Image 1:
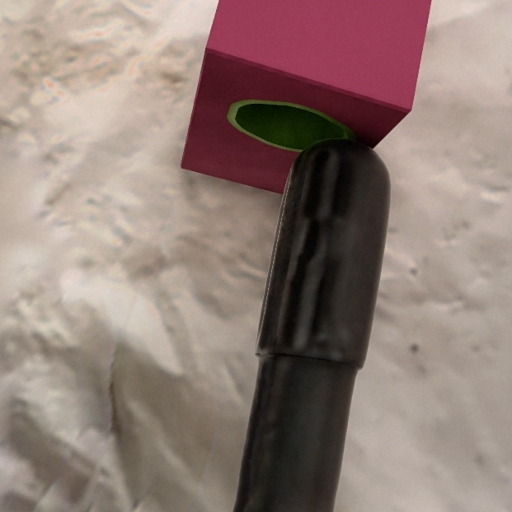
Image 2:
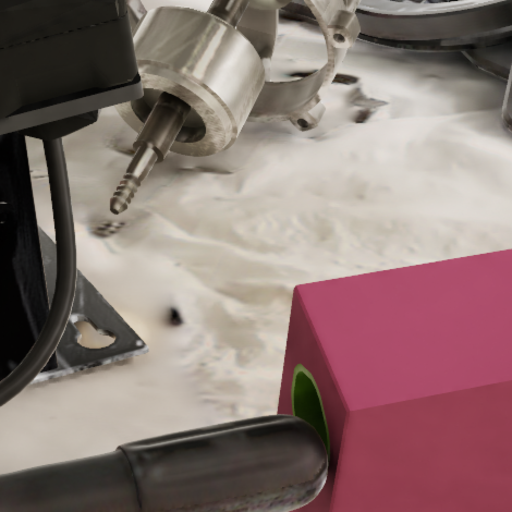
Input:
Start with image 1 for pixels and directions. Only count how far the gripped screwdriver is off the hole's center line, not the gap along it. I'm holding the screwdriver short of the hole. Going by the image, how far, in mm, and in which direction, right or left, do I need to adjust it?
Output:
11 mm, left
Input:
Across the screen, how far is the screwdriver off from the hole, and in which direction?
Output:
11 mm to the right
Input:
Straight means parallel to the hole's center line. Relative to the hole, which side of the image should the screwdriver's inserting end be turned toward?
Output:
Right
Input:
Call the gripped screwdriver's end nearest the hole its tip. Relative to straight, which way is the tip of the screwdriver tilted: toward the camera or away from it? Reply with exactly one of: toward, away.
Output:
away
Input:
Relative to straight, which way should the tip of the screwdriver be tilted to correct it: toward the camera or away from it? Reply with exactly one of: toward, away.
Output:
toward
